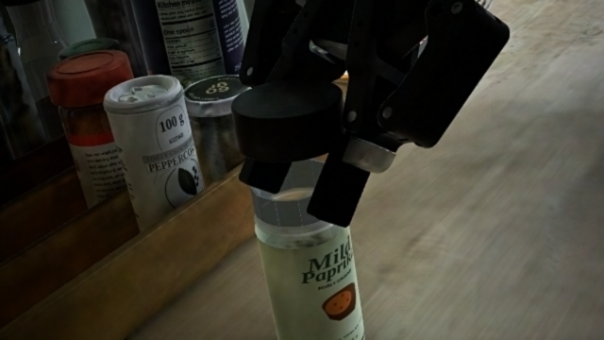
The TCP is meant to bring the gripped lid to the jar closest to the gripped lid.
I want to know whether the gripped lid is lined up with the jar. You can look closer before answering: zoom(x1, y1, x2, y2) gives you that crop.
zoom(140, 70, 400, 330)
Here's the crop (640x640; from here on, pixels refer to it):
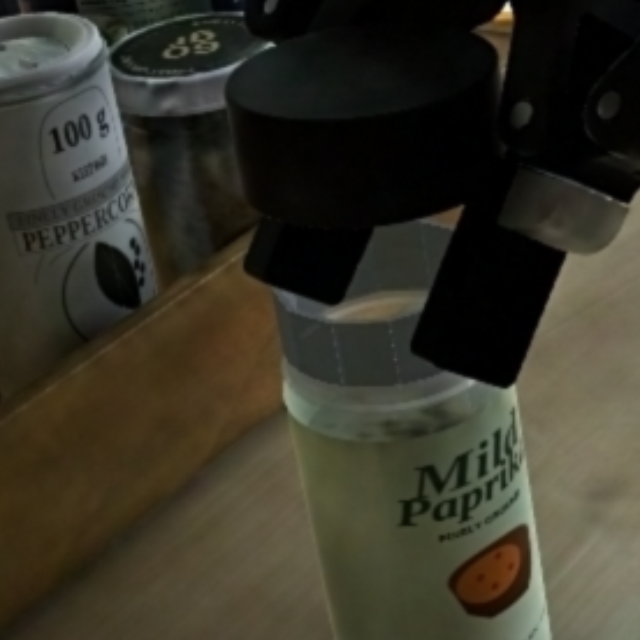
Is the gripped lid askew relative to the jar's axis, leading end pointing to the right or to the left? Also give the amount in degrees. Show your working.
Leading end at x=376, y=171
20 mm back along its center line: x=361, y=67
If it were straight, that would be at x=359, y=68
The difference has a component of 1.9 px to the right
At about 5.72 px/mm, that's 1.9 / 5.72 = 0.3 mm
Its tail end leans asin(0.3 / 20) = 1° that way, so its leading end points to the left
Final answer: Left, 1°
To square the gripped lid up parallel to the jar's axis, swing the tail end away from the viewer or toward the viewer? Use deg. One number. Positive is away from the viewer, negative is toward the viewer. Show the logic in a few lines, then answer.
If it were straight, the gripped lid would be seen about 65° from end-on
It's seen about 67° from end-on
Its tail end leans 67 - 65 = 2° away from the viewer, so its leading end points toward the viewer
Final answer: -2
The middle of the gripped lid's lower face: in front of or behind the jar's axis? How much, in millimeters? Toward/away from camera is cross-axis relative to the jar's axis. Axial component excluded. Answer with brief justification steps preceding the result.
Leading end at x=376, y=171, jar at x=379, y=268
Gap along the axis ≈ 31.4 mm
Pushed straight on, it lands at x=400, y=323
Its miss has a component of 57.0 px toward the viewer
Scale that way ≈ 2.5 px/mm
Offset = 57.0 / 2.5 = 22.8 mm
Final answer: In front, 22.8 mm
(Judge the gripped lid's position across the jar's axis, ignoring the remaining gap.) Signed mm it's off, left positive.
-2.4 mm
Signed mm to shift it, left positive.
2.4 mm
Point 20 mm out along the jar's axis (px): x=364, y=178
